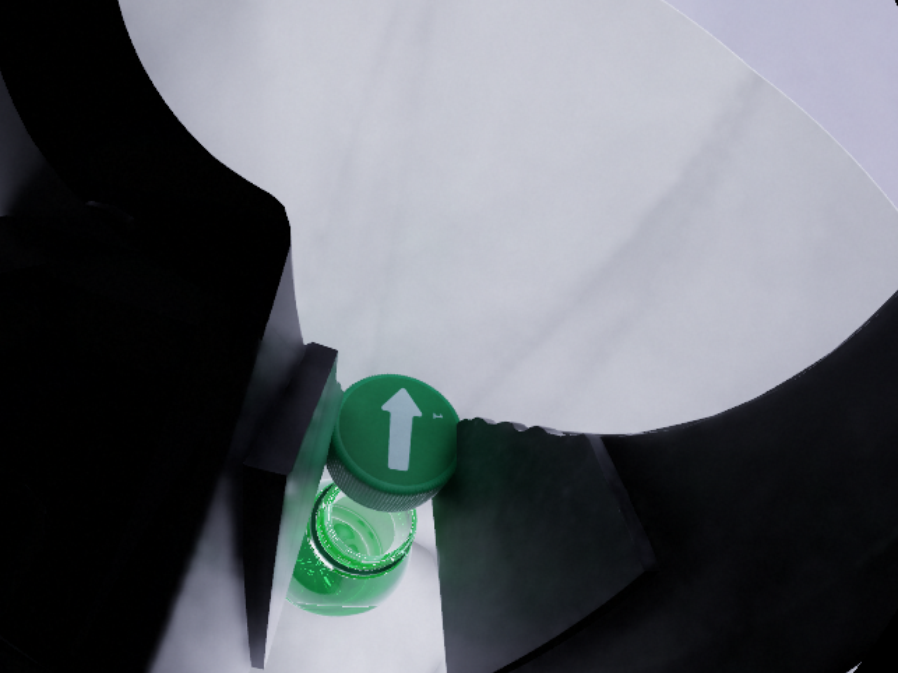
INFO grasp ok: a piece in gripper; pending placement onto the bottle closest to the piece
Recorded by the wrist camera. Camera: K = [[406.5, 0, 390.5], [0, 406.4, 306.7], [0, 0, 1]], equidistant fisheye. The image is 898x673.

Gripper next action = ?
Tilt the piece's back end 4° down in the image, pivoting on its leading end. Move the piece 11.5 mm down in the image. Then guide it straight on.

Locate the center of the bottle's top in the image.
(372, 516)

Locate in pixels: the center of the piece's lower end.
(387, 452)

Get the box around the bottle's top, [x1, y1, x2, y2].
[325, 473, 417, 561]

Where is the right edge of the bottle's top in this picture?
(418, 518)

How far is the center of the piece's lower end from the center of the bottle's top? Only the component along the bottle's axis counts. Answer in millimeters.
18.8 mm

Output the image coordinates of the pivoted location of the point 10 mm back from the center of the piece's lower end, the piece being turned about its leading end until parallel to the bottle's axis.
(399, 436)

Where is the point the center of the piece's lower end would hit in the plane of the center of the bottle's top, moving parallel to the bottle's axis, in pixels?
(370, 476)
